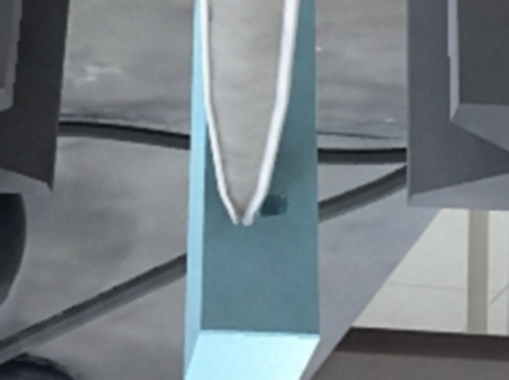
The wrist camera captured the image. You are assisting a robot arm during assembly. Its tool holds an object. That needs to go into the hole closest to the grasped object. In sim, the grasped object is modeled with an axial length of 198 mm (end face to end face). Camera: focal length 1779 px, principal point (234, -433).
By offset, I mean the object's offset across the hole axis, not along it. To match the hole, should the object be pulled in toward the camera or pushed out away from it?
Pushed out
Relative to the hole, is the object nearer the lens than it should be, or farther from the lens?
Nearer
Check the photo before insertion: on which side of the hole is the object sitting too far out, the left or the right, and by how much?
The left, 1.3 mm
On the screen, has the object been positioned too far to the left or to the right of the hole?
It has been positioned too far to the left.
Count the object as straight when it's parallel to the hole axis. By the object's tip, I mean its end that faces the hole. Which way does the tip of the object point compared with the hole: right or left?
Right
